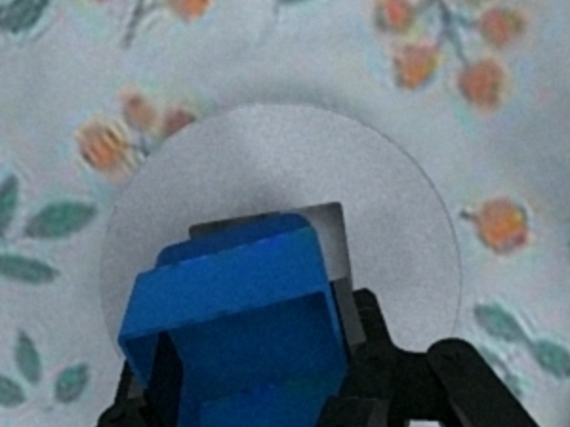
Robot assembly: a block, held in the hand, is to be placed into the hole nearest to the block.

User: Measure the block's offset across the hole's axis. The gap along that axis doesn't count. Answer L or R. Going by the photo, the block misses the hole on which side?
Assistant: L
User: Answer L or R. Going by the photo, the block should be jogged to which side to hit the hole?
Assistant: R
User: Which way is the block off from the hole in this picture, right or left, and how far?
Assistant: Left, 8.7 mm
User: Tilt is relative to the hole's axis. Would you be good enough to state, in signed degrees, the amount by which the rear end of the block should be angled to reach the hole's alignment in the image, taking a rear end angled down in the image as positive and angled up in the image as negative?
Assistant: -22°
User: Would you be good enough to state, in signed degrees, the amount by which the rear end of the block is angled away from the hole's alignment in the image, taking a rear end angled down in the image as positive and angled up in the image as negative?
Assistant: +22°
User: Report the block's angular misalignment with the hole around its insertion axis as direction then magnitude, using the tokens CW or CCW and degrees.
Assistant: CCW 6
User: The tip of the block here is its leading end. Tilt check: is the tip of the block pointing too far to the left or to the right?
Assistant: left
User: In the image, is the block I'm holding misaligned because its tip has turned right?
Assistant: No
